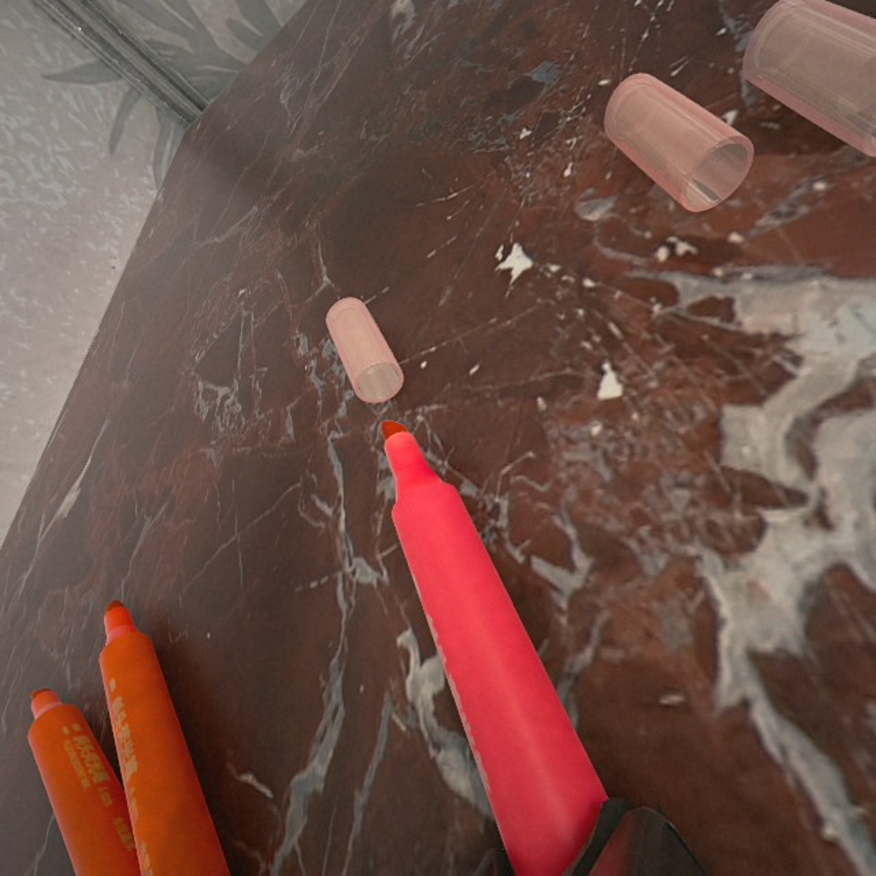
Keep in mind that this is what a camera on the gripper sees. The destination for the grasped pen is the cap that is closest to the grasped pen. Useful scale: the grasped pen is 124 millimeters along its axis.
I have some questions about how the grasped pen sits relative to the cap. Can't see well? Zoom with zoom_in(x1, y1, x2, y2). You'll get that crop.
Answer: zoom_in(290, 280, 530, 520)
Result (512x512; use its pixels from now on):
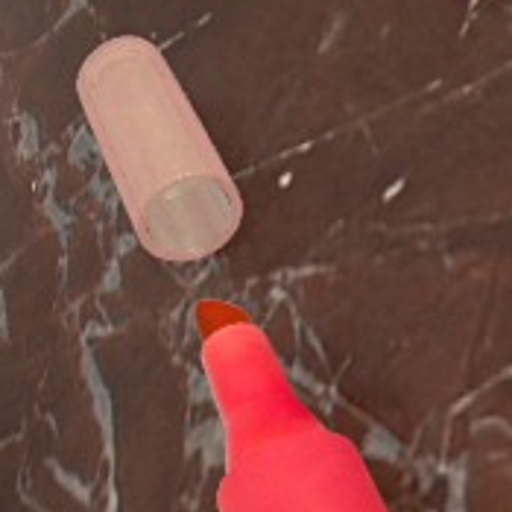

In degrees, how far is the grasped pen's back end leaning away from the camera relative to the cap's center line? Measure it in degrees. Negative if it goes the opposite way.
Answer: -2.0

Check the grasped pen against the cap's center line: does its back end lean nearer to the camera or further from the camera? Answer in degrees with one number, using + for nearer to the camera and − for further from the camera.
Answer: 2.0

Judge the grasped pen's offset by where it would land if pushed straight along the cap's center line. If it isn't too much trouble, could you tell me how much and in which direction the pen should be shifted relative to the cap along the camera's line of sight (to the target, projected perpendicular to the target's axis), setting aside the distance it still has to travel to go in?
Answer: 3 mm away from the camera

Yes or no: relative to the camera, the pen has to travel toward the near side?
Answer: No
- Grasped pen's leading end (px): (216, 306)
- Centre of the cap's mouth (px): (190, 219)
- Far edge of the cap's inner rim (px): (204, 248)
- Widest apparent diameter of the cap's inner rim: 87 px
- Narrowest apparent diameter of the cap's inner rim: 65 px
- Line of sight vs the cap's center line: 41.6°
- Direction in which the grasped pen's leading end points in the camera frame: [-0.34, -0.67, 0.66]
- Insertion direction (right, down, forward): [-0.37, -0.68, 0.63]
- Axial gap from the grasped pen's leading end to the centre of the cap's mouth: 19 mm
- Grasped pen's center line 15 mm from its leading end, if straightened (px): (259, 400)
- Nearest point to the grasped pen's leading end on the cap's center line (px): (236, 316)
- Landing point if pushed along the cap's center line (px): (171, 209)
